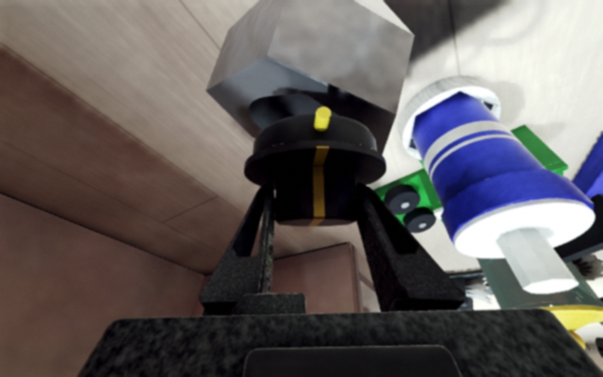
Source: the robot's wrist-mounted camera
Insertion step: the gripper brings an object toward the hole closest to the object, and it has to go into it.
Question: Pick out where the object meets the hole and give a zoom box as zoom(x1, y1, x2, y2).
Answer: zoom(200, 0, 540, 340)
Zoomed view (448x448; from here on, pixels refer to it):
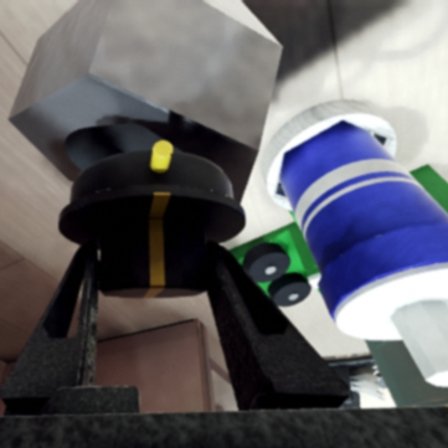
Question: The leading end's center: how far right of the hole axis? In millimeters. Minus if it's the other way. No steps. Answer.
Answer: +10.2
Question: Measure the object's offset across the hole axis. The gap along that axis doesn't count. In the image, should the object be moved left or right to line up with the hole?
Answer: Left
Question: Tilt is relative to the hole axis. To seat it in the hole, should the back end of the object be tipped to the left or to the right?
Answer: left
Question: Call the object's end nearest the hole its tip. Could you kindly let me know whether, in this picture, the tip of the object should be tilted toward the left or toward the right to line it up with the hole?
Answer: The tip should be tilted toward the right.
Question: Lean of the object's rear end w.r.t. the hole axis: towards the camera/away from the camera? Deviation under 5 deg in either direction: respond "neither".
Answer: towards
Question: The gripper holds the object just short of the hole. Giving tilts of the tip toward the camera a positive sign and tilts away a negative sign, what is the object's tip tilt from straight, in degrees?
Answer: -7°
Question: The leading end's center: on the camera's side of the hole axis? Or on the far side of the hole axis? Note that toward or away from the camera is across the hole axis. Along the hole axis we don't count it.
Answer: camera's side
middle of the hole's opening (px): (134, 170)
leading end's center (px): (149, 191)
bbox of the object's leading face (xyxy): [73, 148, 227, 217]
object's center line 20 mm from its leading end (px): (150, 233)
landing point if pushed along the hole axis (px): (160, 153)
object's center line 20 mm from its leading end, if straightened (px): (138, 233)
